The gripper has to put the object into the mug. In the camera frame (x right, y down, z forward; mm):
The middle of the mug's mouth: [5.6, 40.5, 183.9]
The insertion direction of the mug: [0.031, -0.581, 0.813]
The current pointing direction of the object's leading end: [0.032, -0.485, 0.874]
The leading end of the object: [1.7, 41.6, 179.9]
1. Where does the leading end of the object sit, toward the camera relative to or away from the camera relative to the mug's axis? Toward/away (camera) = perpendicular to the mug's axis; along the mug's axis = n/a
toward
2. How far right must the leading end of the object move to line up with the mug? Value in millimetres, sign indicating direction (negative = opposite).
3.8
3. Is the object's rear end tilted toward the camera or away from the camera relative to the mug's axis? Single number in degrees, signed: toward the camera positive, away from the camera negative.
6
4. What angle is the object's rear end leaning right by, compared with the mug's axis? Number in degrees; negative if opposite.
0
